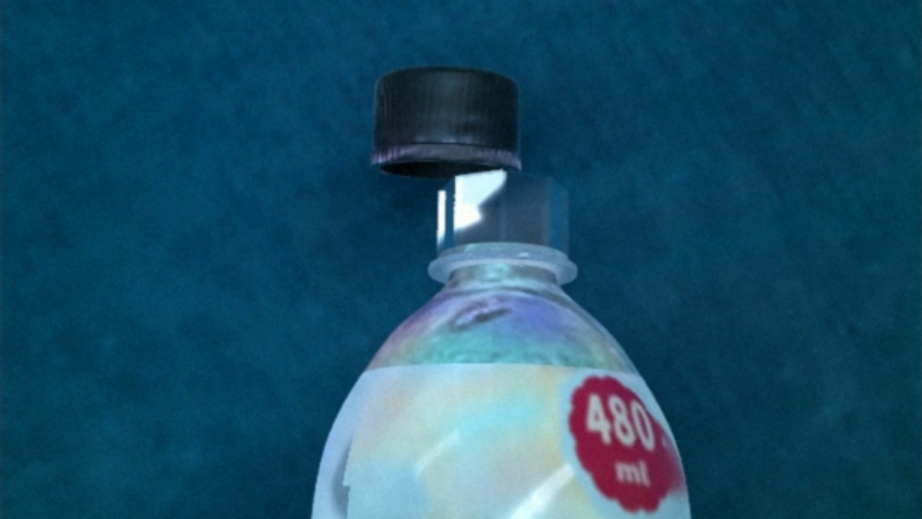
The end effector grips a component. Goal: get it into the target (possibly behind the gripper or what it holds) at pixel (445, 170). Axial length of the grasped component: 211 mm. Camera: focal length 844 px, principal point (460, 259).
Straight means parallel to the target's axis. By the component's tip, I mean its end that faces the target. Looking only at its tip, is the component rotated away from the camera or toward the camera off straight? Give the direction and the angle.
Away from the camera, 12°
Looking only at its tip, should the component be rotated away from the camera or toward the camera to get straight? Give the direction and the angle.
Toward the camera, 12°
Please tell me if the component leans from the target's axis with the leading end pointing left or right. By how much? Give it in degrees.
0 degrees
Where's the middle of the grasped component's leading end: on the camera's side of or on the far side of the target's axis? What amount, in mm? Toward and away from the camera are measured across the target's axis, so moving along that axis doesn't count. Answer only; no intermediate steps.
6 mm to the camera's side
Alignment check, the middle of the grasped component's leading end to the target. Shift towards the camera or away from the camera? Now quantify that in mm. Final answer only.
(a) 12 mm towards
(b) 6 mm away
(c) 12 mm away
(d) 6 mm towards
b
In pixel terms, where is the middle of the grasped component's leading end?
(503, 191)
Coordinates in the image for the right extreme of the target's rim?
(511, 172)
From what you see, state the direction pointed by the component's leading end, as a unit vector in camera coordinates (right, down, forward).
[0.02, -0.97, 0.24]
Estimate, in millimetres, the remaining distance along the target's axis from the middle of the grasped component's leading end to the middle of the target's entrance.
5 mm
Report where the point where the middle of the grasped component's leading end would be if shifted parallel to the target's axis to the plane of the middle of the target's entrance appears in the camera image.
(504, 168)
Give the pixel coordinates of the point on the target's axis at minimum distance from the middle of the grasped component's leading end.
(444, 192)
